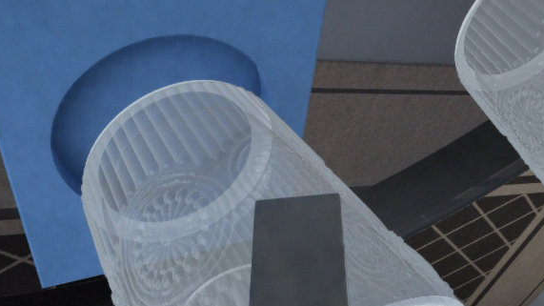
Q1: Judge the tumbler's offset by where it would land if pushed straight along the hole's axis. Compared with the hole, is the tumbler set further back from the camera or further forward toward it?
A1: Further back

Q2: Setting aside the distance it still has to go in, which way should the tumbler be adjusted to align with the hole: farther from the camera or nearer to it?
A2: Nearer

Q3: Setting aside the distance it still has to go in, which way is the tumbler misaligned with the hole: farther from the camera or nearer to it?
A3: Farther

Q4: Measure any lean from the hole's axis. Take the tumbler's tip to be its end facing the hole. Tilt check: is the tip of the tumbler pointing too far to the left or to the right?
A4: left
